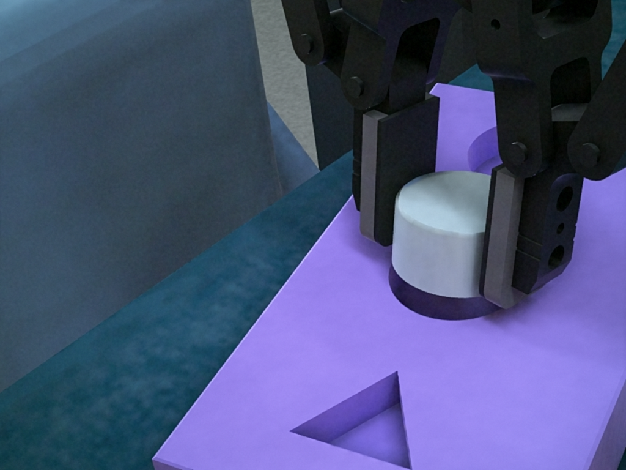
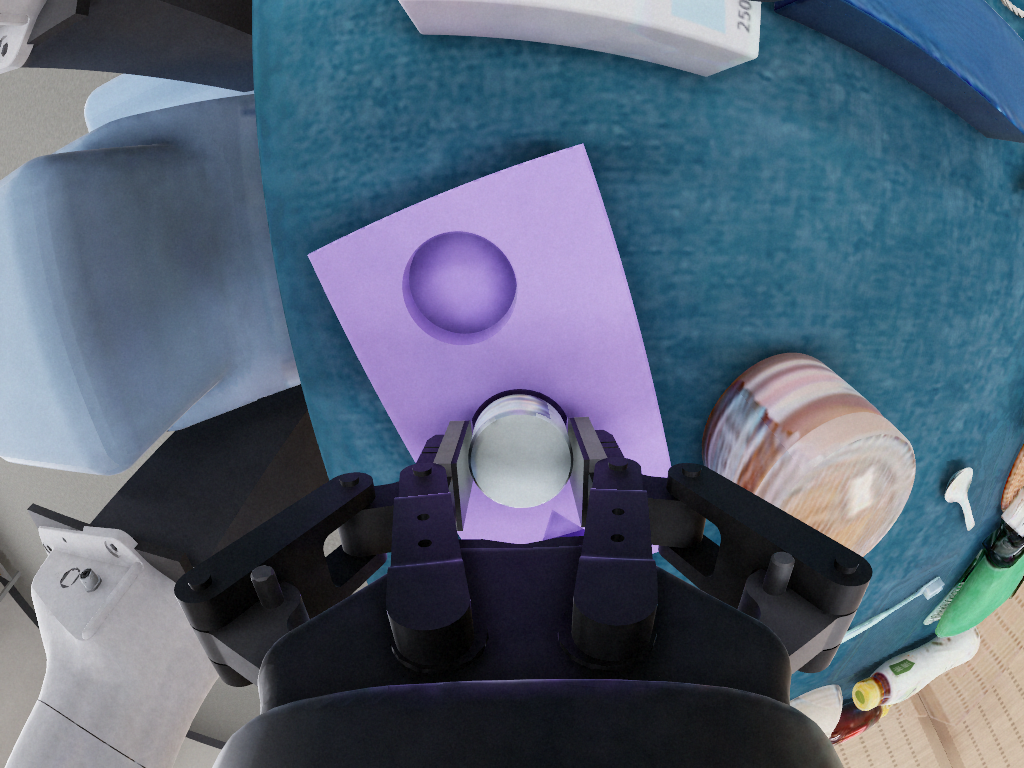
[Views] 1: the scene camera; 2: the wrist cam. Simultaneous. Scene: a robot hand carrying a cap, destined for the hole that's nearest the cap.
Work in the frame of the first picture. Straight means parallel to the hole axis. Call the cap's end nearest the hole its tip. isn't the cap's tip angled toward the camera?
yes

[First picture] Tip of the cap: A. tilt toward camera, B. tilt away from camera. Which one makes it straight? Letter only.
B

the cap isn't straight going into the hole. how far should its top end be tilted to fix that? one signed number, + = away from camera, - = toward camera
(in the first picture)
-8°

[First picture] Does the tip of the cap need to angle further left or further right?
Further right

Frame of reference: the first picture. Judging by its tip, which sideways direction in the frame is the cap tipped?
Left
